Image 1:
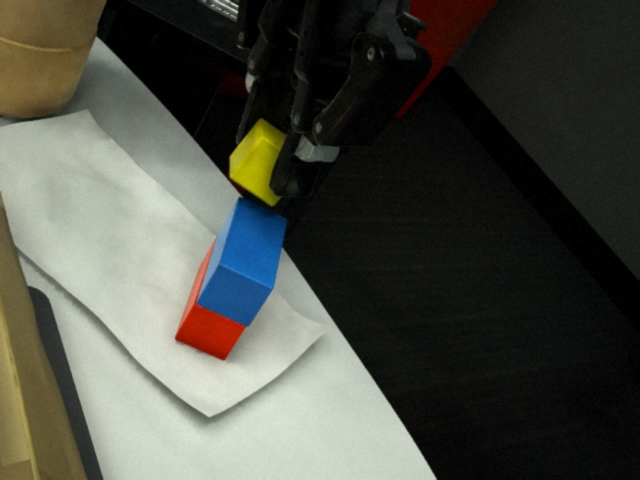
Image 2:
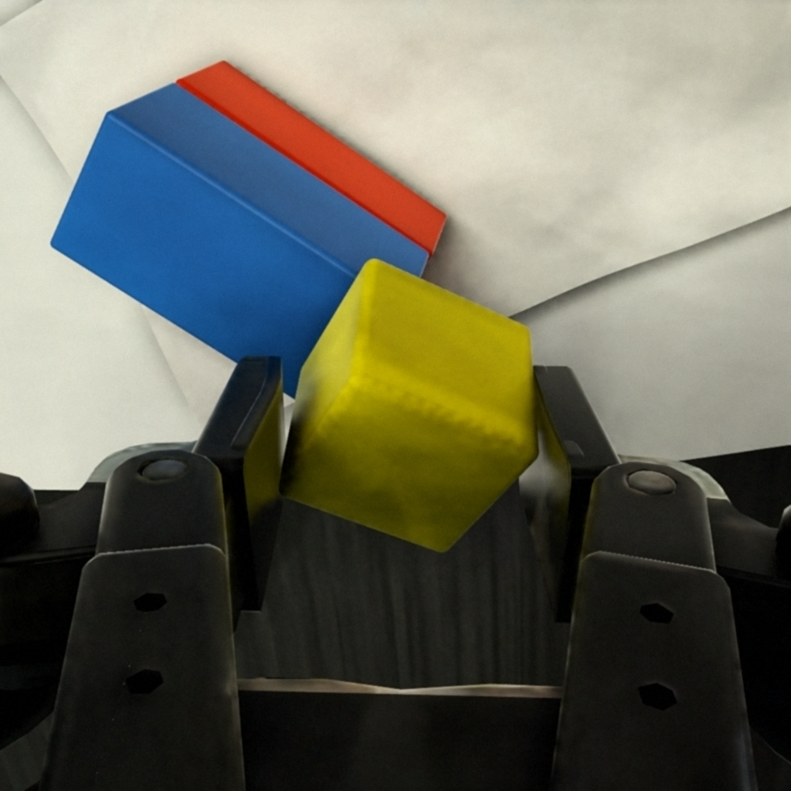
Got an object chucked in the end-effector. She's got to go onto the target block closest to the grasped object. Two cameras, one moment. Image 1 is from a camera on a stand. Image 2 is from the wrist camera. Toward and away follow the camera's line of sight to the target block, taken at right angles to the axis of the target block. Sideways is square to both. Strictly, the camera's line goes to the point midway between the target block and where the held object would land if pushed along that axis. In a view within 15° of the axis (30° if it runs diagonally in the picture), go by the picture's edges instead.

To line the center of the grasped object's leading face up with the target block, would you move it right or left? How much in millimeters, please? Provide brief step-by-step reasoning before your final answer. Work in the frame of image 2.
Leading end at [412, 347], target block at [224, 277]
Gap along the axis ≈ 7.7 mm
Pushed straight on, it lands at [419, 328]
Its miss has a component of 192.7 px right
Scale that way ≈ 5.87 px/mm
Offset = 192.7 / 5.87 = 32.8 mm
So: 32.8 mm left

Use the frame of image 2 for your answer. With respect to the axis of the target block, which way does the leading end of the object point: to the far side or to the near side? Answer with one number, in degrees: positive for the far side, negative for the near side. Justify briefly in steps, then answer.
Leading end at [412, 347]
20 mm back along its center line: [406, 437]
If it were straight, that would be at [392, 406]
The difference has a component of 22.5 px to the far side
At about 5.94 px/mm, that's 22.5 / 5.94 = 3.8 mm
Its tail end leans asin(3.8 / 20) = 11° that way, so its leading end points to the near side
So: -11

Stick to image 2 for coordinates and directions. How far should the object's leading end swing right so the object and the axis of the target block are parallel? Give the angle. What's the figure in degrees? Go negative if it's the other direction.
13

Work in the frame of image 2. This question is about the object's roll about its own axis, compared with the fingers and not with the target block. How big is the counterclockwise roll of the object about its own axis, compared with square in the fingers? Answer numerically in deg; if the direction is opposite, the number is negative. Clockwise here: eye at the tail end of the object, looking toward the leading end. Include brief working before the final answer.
Across its leading end, its midline runs from [332, 313] to [488, 379]
Square in the fingers, that would run from [324, 343] to [501, 351]
So it's rolled about 26° clockwise
So: -26

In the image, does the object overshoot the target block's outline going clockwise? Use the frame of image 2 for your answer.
No.

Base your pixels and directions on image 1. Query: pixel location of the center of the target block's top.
[255, 239]

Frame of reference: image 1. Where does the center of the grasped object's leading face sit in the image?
[250, 182]

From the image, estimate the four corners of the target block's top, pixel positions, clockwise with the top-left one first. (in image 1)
[239, 194], [288, 218], [274, 289], [218, 263]

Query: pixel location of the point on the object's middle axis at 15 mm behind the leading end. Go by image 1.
[267, 160]

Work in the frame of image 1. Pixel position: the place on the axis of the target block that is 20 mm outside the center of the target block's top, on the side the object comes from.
[273, 210]

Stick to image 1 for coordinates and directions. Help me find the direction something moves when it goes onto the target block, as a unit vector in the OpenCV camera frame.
[-0.46, 0.70, 0.55]

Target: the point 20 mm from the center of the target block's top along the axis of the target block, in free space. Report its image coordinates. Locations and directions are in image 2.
[181, 323]

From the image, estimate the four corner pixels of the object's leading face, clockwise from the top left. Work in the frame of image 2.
[370, 250], [534, 325], [448, 428], [299, 368]

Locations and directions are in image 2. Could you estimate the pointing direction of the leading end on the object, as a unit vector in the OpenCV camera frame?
[0.06, -0.70, 0.71]

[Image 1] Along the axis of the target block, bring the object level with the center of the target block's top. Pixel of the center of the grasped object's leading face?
[244, 193]
